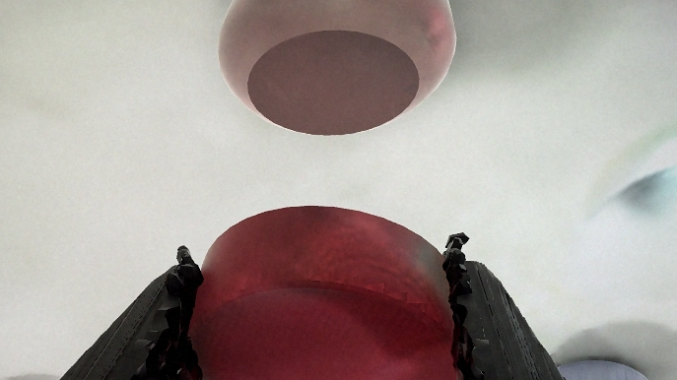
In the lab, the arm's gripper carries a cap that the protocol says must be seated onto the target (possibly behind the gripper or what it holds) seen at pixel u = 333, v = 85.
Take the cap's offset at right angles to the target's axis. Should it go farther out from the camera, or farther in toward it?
Farther in toward the camera, 9.1 mm.

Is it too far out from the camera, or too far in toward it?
Too far out from the camera, 9.1 mm.

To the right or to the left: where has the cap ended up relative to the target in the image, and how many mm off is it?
To the right, 0.6 mm

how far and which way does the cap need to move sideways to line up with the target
0.6 mm left

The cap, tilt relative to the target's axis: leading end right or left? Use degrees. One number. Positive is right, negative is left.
2

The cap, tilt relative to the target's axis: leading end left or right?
Right

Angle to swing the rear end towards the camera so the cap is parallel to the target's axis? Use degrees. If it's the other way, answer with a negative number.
1
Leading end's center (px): [327, 287]
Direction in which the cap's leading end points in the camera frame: [0.09, -0.62, 0.78]
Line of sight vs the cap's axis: 46°
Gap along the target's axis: 0.0367 m
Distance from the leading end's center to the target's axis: 0.0091 m
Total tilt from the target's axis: 2°
